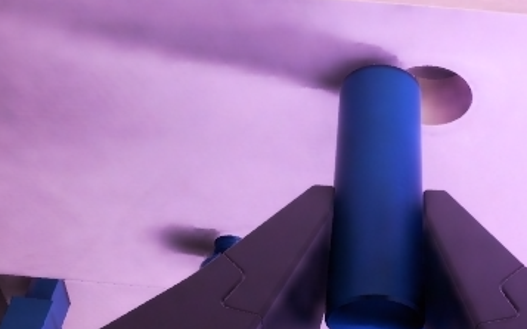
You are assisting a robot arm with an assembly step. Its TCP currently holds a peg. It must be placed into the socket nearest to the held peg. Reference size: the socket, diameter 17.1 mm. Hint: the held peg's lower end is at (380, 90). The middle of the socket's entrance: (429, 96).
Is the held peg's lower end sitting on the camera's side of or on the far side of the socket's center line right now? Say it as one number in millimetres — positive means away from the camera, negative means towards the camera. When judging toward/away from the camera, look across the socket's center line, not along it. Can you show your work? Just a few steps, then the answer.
Leading end at (380, 90), socket at (429, 96)
Gap along the axis ≈ 3.6 mm
Pushed straight in, it lands at (382, 78)
Its miss has a component of 13.8 px towards the camera
Scale that way ≈ 3.49 px/mm
Offset = 13.8 / 3.49 = 4.0 mm
Final answer: -4.0
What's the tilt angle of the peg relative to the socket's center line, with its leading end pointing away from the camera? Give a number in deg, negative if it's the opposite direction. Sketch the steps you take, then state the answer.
If it were straight, the peg would be seen about 46° from end-on
It's seen about 47° from end-on
Its back end leans 47 - 46 = 1° away from the camera, so its leading end points towards the camera
Final answer: -1
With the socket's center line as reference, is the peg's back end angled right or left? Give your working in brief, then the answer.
Leading end at (380, 90)
30 mm back along its center line: (377, 219)
If it were straight, that would be at (363, 215)
The difference has a component of 14.0 px right
At about 5.81 px/mm, that's 14.0 / 5.81 = 2.4 mm
Its back end leans asin(2.4 / 30) = 5° that way, so its leading end points left
Final answer: right
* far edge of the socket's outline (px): (425, 125)
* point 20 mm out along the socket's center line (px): (423, 174)
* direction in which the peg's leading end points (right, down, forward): [-0.01, -0.71, 0.71]
